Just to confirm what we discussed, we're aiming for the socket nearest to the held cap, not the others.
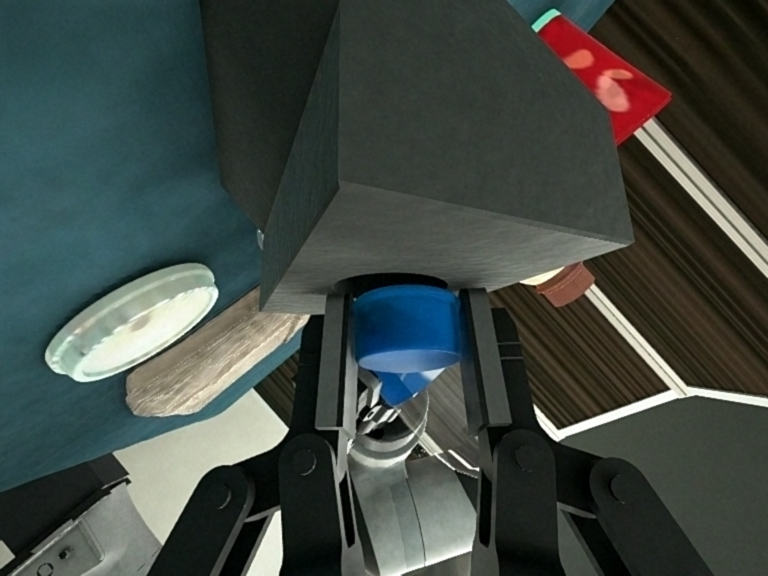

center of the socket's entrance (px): (390, 288)
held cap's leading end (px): (406, 305)
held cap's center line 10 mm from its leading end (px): (407, 336)
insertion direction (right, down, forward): [-0.02, -0.97, 0.24]
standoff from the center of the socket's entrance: 4.8 mm
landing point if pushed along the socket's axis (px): (405, 289)
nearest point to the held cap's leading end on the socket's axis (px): (390, 304)
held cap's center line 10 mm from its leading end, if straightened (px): (407, 338)
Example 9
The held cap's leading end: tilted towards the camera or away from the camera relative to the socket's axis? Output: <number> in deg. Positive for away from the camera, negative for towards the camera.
+11
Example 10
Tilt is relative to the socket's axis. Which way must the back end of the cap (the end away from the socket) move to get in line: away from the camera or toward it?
Away from the camera
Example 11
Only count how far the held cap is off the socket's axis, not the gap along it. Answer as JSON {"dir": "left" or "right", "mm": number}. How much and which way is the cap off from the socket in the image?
{"dir": "right", "mm": 4.7}
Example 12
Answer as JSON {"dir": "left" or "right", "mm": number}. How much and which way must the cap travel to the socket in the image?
{"dir": "left", "mm": 4.7}
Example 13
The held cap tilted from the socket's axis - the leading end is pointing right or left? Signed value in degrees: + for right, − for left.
0
